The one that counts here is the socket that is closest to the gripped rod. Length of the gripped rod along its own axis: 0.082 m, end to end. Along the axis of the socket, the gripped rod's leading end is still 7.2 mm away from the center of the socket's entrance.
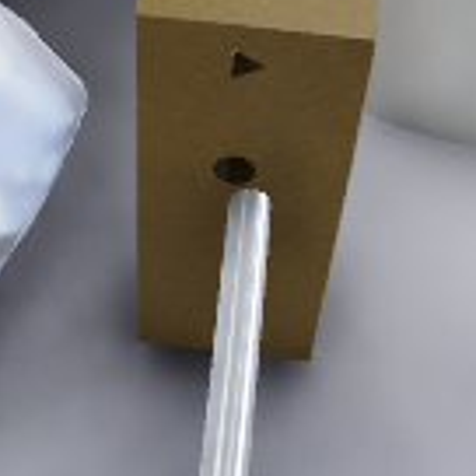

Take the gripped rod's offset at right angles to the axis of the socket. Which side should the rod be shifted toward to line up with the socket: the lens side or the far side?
the far side

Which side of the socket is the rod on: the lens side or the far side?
the lens side

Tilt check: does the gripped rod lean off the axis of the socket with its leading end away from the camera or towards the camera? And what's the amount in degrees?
0°

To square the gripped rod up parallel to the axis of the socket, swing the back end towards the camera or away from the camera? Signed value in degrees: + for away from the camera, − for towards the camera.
0

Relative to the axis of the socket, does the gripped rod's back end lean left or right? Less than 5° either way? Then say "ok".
ok

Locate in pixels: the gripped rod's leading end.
(249, 202)

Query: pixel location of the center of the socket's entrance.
(234, 170)

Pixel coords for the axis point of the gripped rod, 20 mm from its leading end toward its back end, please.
(238, 321)

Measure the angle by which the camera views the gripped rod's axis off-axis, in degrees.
52

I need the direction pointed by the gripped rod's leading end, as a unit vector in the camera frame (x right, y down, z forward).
[0.11, -0.79, 0.60]

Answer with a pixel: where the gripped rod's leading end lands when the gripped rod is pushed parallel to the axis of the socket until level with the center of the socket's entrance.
(254, 163)
